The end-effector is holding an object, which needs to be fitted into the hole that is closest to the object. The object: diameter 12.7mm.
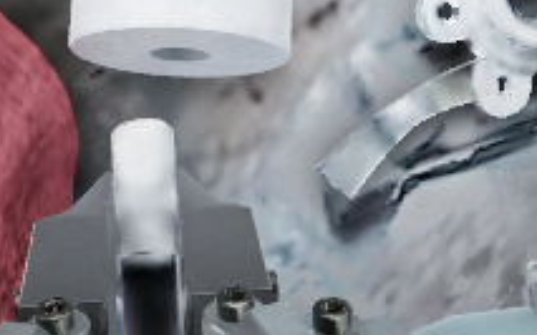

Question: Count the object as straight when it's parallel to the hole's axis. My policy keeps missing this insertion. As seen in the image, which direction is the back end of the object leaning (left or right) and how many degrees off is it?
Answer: Right, 6 degrees
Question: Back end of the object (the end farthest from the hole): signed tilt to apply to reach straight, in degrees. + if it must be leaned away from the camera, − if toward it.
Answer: 8°
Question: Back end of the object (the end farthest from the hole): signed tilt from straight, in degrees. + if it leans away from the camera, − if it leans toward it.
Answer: -8°
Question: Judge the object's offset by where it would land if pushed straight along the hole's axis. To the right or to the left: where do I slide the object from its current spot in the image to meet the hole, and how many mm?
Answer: To the right, 7.1 mm
